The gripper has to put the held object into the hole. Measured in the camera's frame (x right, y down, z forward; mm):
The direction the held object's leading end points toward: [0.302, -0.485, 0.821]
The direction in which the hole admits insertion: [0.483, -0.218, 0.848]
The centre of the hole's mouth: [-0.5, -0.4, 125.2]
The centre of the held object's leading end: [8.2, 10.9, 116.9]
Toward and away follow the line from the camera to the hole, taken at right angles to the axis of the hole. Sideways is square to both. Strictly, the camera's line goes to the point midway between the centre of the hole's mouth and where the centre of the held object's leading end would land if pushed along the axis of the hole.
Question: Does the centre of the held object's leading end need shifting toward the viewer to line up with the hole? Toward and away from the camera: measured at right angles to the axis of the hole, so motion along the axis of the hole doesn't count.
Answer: no
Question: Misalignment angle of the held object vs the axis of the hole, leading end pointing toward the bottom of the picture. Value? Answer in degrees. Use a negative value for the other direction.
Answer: -18.7
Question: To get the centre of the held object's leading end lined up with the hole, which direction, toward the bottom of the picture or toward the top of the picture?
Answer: up
